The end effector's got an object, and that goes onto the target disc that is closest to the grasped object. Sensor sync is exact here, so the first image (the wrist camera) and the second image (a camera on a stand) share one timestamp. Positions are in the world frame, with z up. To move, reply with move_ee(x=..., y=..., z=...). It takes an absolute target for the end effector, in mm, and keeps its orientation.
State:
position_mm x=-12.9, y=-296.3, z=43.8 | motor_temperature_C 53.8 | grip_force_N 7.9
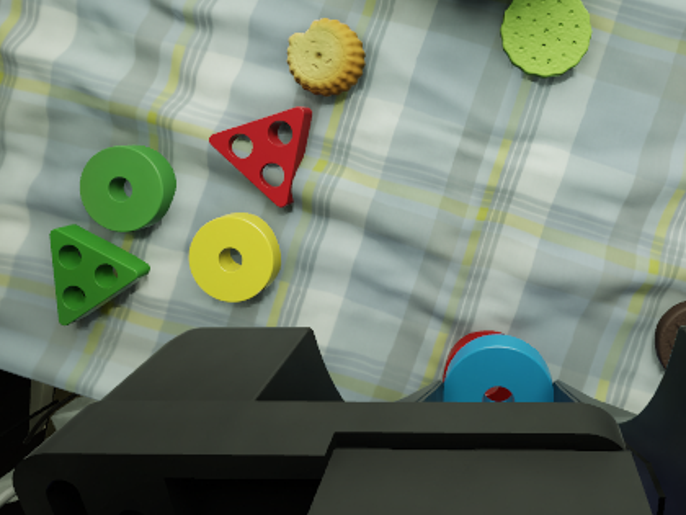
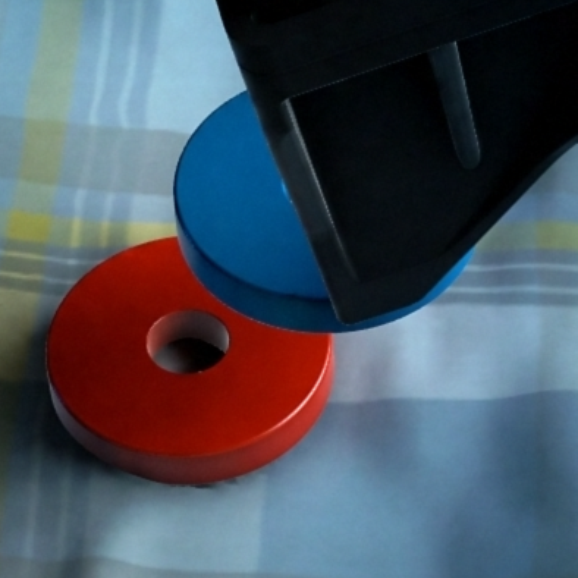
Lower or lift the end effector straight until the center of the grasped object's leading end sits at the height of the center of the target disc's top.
move_ee(x=-12.9, y=-296.3, z=14.4)
